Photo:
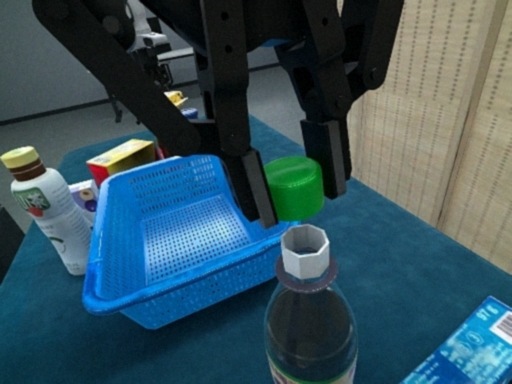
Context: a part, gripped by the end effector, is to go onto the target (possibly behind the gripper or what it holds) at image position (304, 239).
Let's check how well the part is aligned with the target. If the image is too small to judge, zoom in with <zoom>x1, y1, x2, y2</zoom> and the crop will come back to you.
<zoom>220, 150, 350, 280</zoom>
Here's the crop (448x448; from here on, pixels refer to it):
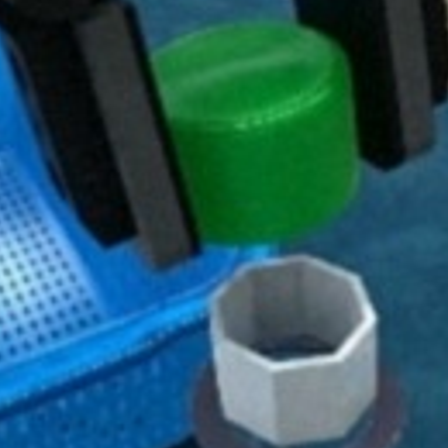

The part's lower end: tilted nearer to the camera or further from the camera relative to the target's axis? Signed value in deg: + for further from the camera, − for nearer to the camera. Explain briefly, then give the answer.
If it were straight, the part would be seen about 55° from end-on
It's seen about 54° from end-on
Its top leans 55 - 54 = 1° nearer to the camera, so its lower end points further from the camera
Answer: 1

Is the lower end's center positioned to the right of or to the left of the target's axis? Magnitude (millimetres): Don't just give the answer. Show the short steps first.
Lower end at (253, 179), target at (289, 308)
Gap along the axis ≈ 17.5 mm
Pushed straight on, it lands at (260, 269)
Its miss has a component of 26.5 px to the left
Scale that way ≈ 6.57 px/mm
Offset = 26.5 / 6.57 = 4.0 mm
Answer: left, 4.0 mm

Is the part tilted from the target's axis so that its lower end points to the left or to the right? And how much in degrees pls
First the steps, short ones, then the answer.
Lower end at (253, 179)
10 mm back along its center line: (244, 123)
If it were straight, that would be at (248, 122)
The difference has a component of 4.7 px to the left
At about 7.06 px/mm, that's 4.7 / 7.06 = 0.7 mm
Its top leans asin(0.7 / 10) = 4° that way, so its lower end points to the right
Answer: right, 4°

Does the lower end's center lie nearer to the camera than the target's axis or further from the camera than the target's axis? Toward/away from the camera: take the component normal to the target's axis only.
further
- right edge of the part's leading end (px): (358, 167)
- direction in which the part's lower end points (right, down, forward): [0.20, 0.82, 0.53]
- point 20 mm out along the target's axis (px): (283, 201)
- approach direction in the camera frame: [0.14, 0.83, 0.54]
